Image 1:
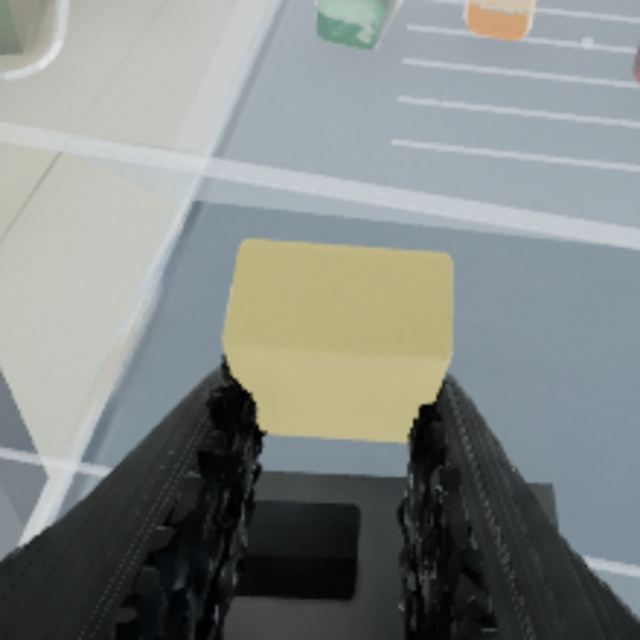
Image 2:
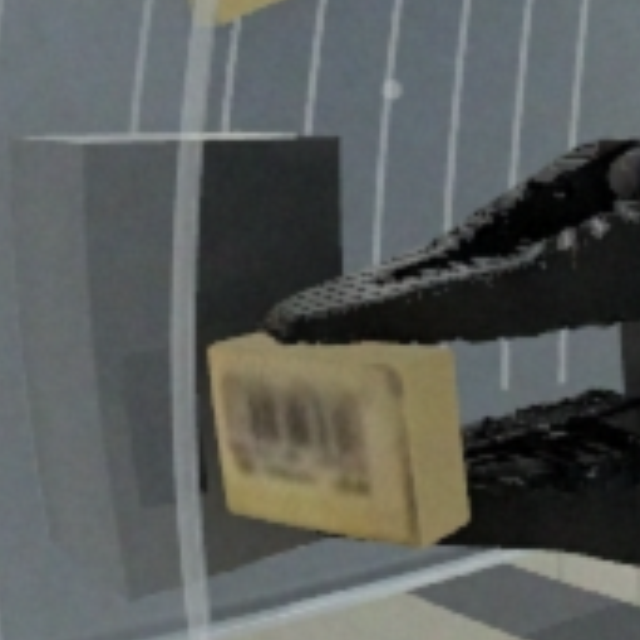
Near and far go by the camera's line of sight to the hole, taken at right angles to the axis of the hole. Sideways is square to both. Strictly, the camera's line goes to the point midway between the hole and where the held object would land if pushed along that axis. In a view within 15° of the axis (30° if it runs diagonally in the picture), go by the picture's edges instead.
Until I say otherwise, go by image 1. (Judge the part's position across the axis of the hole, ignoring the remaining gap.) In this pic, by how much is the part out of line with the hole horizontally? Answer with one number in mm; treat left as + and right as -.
-8.9 mm
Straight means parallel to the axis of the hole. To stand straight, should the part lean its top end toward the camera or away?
away
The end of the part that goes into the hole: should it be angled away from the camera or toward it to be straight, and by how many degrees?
Toward the camera, 15°
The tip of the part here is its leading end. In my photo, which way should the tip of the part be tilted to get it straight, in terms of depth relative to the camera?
Toward the camera
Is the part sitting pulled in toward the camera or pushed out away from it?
Pushed out away from the camera, 3.0 mm.
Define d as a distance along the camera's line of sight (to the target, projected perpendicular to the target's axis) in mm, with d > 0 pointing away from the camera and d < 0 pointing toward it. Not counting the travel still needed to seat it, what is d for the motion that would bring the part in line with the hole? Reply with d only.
-3.0
